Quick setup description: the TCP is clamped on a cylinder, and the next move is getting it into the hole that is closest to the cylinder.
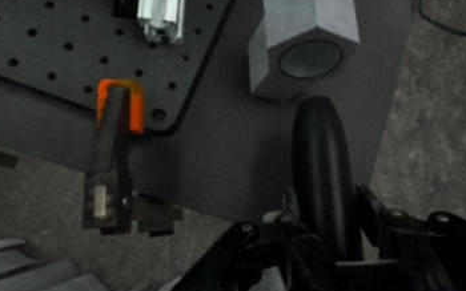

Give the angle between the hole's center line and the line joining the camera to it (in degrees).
57.9°

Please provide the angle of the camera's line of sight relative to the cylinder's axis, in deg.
60.4°

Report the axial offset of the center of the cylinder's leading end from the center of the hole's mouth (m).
0.023 m

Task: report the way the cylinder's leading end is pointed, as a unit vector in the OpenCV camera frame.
[-0.06, -0.96, 0.27]

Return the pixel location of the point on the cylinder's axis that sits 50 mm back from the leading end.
(321,172)

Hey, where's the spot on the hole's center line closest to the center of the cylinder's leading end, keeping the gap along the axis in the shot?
(313,94)

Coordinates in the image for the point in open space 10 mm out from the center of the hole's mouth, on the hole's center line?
(311,75)

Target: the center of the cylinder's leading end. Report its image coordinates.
(314,104)

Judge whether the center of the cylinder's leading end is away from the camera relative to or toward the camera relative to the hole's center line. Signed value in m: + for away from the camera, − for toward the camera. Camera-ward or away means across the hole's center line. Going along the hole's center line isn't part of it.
0.015

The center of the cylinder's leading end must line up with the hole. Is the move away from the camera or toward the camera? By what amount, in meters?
Toward, 0.015 m

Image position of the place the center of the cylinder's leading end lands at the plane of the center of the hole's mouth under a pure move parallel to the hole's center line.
(311,73)

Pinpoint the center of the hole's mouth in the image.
(310,61)

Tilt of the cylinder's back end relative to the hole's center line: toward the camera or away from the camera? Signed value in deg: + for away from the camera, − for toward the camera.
-5.8

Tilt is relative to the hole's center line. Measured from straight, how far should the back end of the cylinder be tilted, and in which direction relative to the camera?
5.8°, away from the camera

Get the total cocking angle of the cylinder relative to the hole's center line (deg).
5.8°
